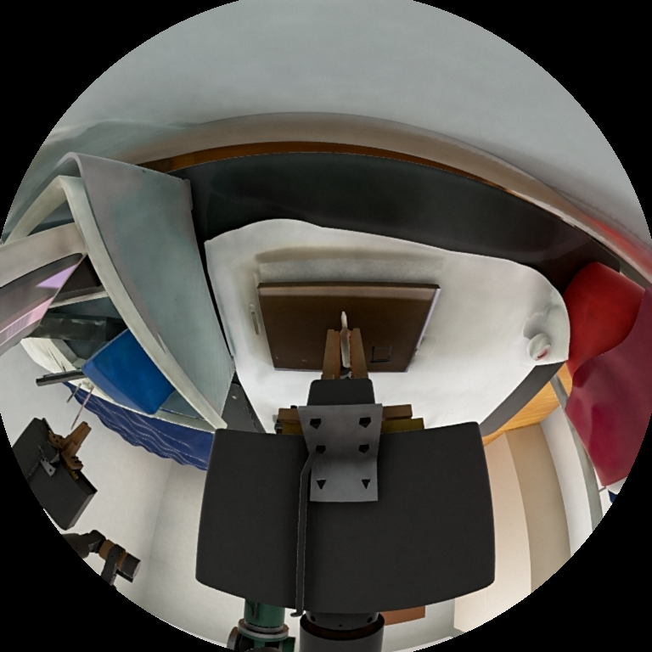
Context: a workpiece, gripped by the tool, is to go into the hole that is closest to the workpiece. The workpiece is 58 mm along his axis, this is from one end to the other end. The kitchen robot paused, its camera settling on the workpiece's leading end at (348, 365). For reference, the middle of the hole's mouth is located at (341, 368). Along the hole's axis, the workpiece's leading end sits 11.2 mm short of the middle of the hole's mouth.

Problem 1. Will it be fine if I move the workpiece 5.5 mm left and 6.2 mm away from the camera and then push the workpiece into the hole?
Not yet. Swing the workpiece's back end 5° away from the camera, pivoting on its leading end. Then make that move, and push it straight in.
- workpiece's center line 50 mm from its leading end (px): (344, 320)
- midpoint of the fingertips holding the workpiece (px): (344, 335)
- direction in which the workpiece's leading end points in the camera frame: [0.12, 0.69, 0.71]
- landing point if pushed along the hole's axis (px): (348, 373)
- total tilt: 5°
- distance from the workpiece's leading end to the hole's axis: 8.3 mm
